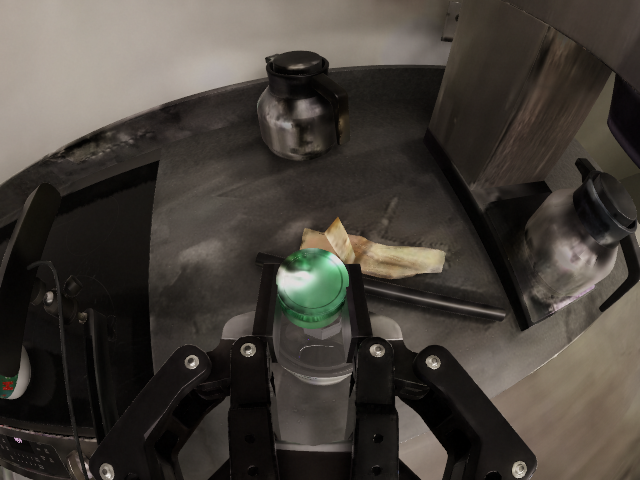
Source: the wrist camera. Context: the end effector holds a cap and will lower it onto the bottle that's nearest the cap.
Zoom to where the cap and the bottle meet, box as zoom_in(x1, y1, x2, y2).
zoom_in(230, 230, 370, 370)
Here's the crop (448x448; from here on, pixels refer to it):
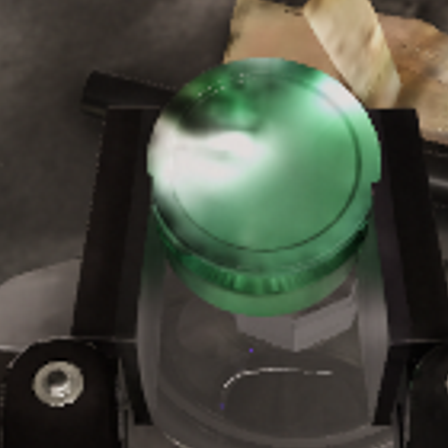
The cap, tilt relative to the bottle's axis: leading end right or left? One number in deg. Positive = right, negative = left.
-1
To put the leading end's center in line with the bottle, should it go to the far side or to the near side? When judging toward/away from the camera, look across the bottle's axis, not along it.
near side
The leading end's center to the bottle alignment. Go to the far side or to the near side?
near side
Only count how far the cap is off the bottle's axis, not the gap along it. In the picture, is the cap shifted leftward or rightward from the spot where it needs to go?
It's shifted leftward.
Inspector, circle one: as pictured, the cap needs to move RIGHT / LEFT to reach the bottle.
Right
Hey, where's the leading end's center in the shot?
(261, 214)
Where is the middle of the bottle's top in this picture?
(293, 247)
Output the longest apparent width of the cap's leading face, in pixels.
211 px
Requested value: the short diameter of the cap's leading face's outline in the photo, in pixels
197 px
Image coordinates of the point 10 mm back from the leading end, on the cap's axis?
(261, 188)
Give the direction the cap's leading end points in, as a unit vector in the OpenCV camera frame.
[-0.03, 0.53, 0.85]
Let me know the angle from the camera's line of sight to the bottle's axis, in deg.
18°
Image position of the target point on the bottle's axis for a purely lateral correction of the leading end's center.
(293, 233)
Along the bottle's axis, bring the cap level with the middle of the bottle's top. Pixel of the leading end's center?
(263, 229)
